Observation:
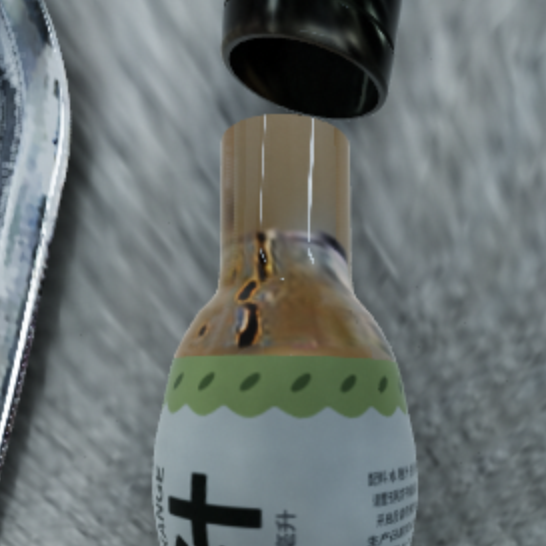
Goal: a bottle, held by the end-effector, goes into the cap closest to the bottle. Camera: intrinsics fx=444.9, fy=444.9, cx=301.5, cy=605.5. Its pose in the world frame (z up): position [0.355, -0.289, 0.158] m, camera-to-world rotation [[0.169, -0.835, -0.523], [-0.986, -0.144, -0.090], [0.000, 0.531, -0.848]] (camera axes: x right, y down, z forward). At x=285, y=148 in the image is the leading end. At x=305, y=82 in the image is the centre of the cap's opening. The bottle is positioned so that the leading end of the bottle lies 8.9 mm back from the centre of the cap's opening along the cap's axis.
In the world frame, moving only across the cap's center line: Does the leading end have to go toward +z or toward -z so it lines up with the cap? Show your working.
Move to the right ≈ 2.3 mm, along [0.00, -1.00, -0.06]
Move further from the camera ≈ -2.7 mm, along [0.00, 0.06, -1.00]
z: 2.3 × -0.06 + -2.7 × -1.0 = 2.6 mm
Answer: +z
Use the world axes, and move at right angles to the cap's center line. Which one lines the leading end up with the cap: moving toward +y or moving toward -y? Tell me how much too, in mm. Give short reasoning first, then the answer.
Move to the right ≈ 2.3 mm, along [0.00, -1.00, -0.06]
Move further from the camera ≈ -2.7 mm, along [0.00, 0.06, -1.00]
y: 2.3 × -1.0 + -2.7 × 0.06 = -2.5 mm
Answer: -y, 2.5 mm
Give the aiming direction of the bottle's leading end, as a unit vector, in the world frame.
[0.98, 0.16, -0.10]
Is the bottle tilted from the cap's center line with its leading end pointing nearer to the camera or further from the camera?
further
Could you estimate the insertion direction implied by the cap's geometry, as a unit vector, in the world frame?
[1.00, 0.00, 0.00]
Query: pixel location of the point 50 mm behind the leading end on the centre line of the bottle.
x=286, y=415
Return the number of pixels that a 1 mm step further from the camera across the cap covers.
2.4
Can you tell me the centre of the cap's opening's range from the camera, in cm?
13.0 cm
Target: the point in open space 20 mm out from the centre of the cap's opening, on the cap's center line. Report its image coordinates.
x=288, y=219
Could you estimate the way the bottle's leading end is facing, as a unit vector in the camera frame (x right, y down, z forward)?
[0.01, -0.90, -0.44]
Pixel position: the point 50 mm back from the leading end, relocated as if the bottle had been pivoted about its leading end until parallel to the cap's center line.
x=257, y=410
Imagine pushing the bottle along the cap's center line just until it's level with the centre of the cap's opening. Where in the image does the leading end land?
x=292, y=85
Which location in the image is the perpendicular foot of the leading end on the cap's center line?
x=297, y=147
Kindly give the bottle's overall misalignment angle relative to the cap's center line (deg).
11 degrees
